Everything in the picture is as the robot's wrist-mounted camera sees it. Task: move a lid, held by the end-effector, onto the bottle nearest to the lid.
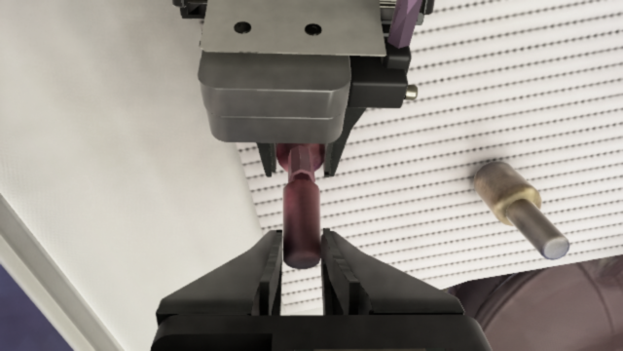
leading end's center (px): x=301, y=190
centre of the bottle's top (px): x=301, y=181
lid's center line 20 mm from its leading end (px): x=301, y=230
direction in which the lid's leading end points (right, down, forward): [-0.02, -0.78, 0.63]
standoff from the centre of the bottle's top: 14 mm
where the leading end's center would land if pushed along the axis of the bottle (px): x=300, y=175
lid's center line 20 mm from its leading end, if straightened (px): x=302, y=213

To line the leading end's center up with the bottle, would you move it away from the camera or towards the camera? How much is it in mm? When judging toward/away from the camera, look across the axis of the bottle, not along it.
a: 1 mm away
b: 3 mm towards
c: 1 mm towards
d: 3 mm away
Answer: d

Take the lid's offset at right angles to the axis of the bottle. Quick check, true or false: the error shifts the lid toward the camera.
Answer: True

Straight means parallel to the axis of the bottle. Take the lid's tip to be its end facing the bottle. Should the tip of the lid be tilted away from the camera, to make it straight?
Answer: Yes

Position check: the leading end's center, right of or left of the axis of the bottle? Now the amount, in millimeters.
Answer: 0 mm
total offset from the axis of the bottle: 3 mm
